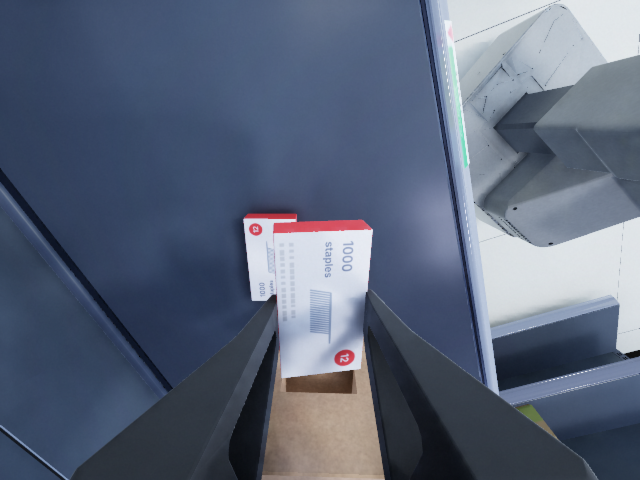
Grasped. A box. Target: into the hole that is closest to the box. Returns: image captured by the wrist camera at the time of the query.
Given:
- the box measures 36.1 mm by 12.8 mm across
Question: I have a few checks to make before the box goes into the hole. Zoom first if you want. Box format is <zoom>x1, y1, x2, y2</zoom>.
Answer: <zoom>130, 110, 500, 480</zoom>
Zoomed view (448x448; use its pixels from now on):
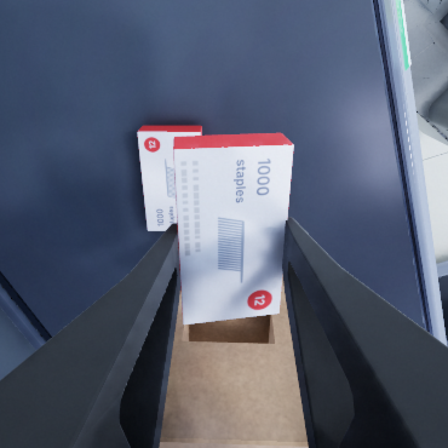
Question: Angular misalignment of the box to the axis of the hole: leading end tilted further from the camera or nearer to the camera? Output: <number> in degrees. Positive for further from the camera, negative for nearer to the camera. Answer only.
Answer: -1
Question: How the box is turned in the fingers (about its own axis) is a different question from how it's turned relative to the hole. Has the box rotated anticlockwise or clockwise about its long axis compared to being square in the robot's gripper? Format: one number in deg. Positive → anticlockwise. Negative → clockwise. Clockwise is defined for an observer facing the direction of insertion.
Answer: 8
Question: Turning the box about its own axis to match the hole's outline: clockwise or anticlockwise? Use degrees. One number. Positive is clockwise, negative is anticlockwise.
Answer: 10
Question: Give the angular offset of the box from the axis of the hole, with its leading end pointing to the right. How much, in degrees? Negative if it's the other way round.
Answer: 0
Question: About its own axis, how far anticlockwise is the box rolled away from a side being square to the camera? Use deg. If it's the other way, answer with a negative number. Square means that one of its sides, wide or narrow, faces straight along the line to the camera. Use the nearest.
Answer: 9
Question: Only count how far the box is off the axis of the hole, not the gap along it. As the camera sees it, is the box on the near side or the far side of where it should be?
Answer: the near side
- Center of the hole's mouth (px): [228, 324]
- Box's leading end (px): [229, 306]
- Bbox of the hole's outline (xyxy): [181, 307, 275, 343]
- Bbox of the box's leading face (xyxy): [182, 289, 279, 325]
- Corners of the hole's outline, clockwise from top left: [187, 307], [271, 310], [275, 343], [181, 341]
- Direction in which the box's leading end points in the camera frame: [-0.01, 0.93, 0.36]
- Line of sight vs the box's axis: 44 degrees
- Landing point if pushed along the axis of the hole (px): [228, 360]
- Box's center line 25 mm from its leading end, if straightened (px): [230, 253]
